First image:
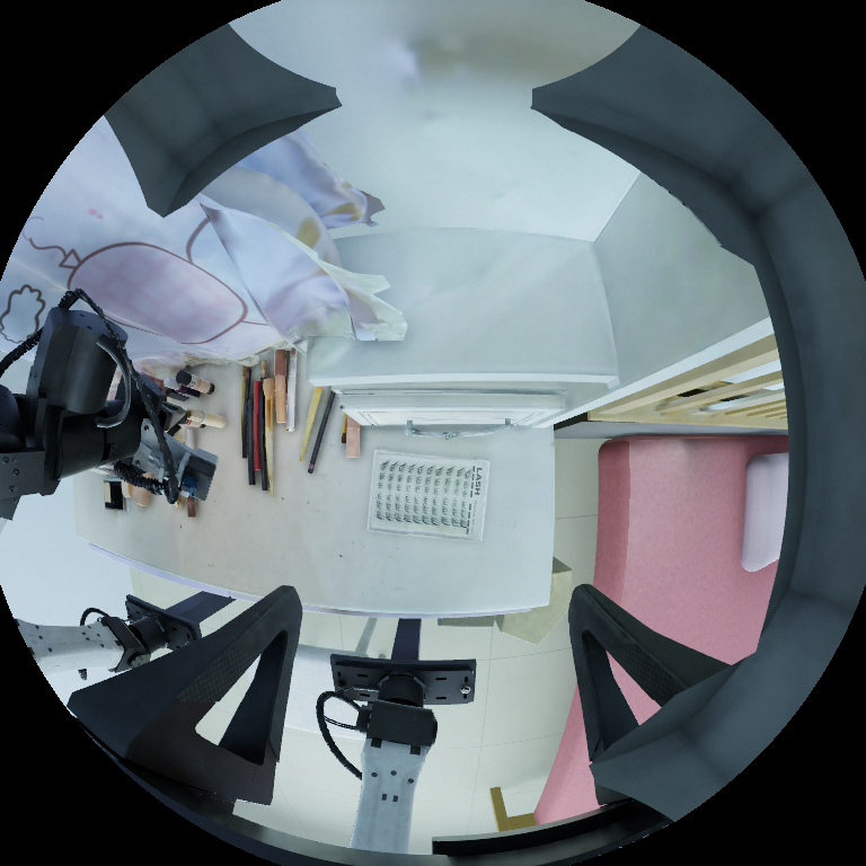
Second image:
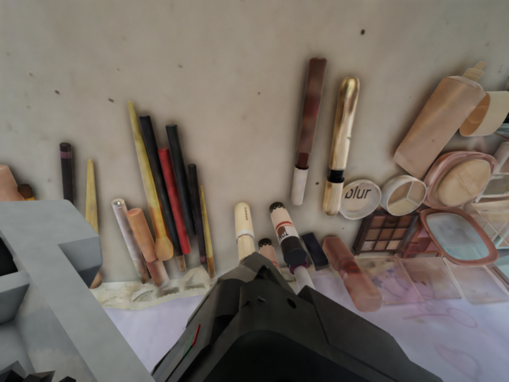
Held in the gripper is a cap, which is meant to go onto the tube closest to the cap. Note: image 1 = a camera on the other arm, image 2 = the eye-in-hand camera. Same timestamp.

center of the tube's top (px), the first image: [188, 413]
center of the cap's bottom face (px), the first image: [184, 417]
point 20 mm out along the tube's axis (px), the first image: [178, 411]
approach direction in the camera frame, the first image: [-0.01, 0.11, 0.99]
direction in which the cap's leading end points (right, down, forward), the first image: [0.19, 0.07, 0.98]
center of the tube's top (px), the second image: [247, 262]
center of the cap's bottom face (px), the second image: [252, 262]
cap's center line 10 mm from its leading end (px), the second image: [257, 272]
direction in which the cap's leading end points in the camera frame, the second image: [-0.32, -0.42, 0.85]
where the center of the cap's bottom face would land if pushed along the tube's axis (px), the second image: [252, 257]
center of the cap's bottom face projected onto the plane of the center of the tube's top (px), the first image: [186, 418]

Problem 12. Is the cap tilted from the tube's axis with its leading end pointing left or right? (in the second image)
left

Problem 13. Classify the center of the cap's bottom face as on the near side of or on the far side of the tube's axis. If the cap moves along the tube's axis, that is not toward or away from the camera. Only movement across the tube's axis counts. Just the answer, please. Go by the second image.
near side

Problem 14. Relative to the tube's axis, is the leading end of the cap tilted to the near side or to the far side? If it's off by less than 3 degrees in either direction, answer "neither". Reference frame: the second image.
neither
